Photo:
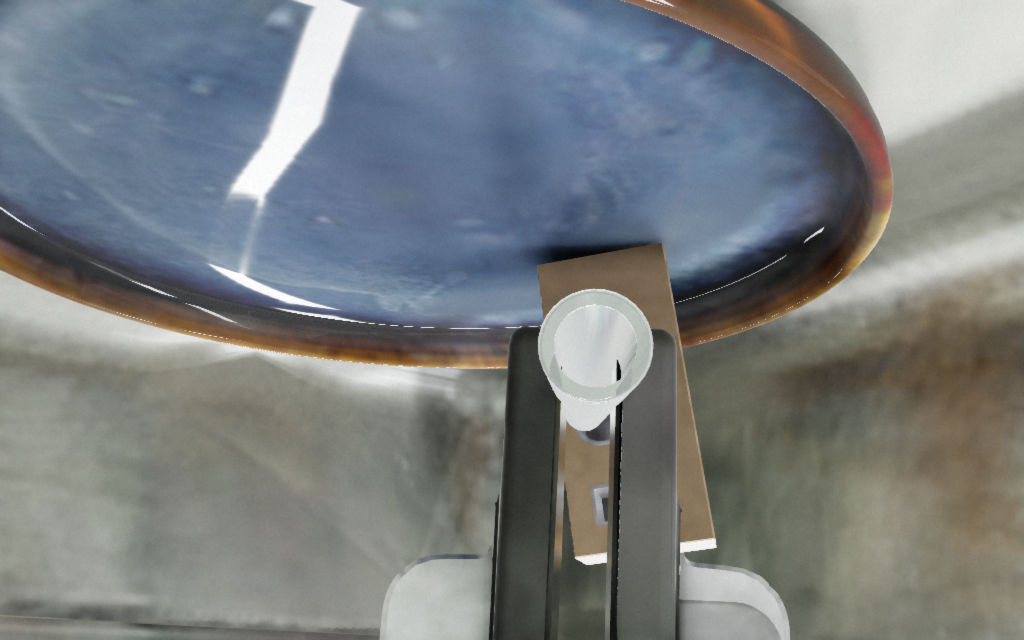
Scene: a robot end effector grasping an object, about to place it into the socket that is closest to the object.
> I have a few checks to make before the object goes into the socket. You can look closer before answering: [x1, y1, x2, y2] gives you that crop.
[530, 350, 650, 470]
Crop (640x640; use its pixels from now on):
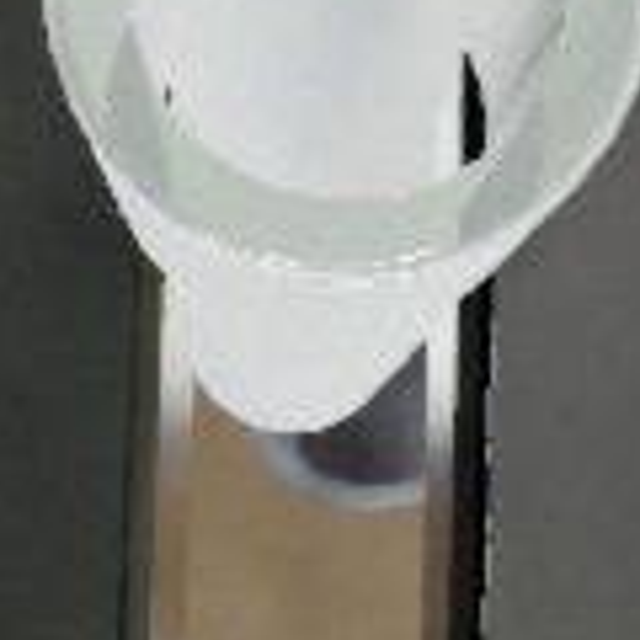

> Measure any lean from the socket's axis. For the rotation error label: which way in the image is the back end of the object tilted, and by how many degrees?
Right, 8°

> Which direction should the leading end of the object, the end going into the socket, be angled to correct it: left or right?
right

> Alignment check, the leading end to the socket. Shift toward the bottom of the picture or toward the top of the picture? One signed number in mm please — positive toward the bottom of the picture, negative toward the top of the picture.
0

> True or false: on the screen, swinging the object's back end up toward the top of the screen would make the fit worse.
False

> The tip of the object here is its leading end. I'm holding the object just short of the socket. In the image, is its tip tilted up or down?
Up
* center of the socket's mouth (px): (374, 365)
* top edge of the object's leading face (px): (287, 217)
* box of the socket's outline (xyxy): [252, 245, 497, 486]
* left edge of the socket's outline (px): (252, 370)
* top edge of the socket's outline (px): (371, 245)
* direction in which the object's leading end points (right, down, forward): [0.07, 0.12, 0.99]

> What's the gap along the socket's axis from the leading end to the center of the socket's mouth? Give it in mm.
Unclear when looking along the axis: about 0 to 12 mm. A look from the side would settle it.
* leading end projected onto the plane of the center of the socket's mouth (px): (313, 363)
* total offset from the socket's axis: 3 mm
